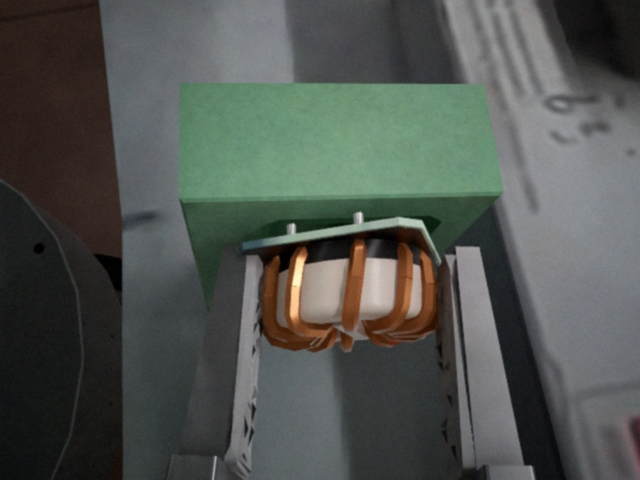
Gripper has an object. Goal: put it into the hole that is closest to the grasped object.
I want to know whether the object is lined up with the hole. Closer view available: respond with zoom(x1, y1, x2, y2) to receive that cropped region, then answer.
zoom(150, 10, 540, 400)
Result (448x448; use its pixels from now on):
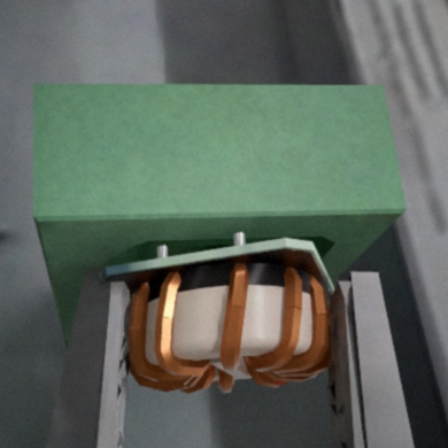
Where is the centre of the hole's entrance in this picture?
(220, 272)
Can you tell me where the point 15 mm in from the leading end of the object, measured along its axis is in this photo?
(228, 345)
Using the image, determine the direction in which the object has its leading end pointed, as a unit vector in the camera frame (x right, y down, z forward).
[-0.06, -0.95, 0.32]
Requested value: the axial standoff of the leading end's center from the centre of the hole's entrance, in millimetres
2.1 mm
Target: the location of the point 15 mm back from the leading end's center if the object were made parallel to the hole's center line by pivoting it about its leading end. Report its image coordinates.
(229, 345)
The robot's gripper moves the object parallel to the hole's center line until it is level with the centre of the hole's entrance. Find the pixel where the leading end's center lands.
(221, 252)
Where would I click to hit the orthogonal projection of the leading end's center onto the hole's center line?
(220, 283)
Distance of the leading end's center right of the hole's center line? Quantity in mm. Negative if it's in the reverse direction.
0.6
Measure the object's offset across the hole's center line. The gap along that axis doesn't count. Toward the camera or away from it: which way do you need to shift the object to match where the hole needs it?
Away
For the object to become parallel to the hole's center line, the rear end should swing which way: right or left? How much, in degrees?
Right, 1 deg
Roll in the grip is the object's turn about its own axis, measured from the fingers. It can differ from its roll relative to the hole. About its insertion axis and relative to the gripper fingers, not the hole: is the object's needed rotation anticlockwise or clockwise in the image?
clockwise
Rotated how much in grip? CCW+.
+16°
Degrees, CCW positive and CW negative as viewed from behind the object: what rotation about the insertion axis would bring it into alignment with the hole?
-25°
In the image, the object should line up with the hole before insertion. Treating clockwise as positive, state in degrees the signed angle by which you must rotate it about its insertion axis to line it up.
+25°
